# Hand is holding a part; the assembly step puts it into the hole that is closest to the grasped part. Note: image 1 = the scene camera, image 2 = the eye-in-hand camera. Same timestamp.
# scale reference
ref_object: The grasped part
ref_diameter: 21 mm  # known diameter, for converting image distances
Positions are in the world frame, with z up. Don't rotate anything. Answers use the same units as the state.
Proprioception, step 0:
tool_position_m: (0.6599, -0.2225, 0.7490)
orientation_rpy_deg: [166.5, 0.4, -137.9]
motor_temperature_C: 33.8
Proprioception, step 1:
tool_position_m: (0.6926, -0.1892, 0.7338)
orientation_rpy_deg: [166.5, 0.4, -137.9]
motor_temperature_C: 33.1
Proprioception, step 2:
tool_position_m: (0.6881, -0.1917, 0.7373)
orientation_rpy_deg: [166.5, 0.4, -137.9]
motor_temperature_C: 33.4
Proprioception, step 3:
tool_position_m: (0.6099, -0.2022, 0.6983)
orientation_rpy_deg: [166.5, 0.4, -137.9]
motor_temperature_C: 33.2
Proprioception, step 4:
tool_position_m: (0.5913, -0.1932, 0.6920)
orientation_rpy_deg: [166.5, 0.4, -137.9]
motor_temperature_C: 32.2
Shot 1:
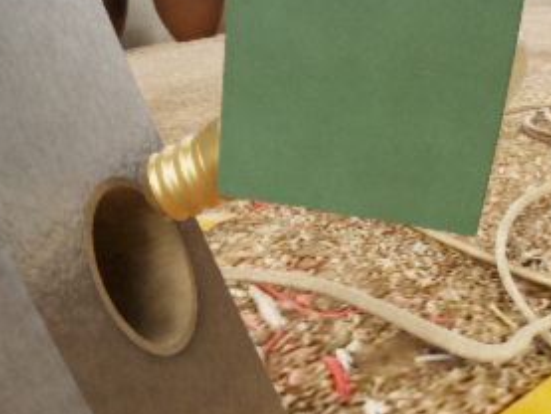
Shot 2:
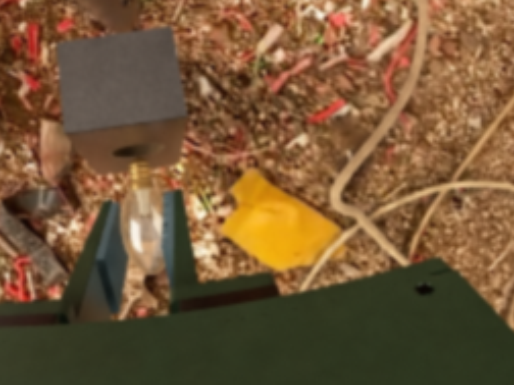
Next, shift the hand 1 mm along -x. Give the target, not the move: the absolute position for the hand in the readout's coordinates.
(0.5903, -0.1932, 0.6920)
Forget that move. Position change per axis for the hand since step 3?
(-0.0186, 0.0090, -0.0063)
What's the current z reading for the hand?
0.6920
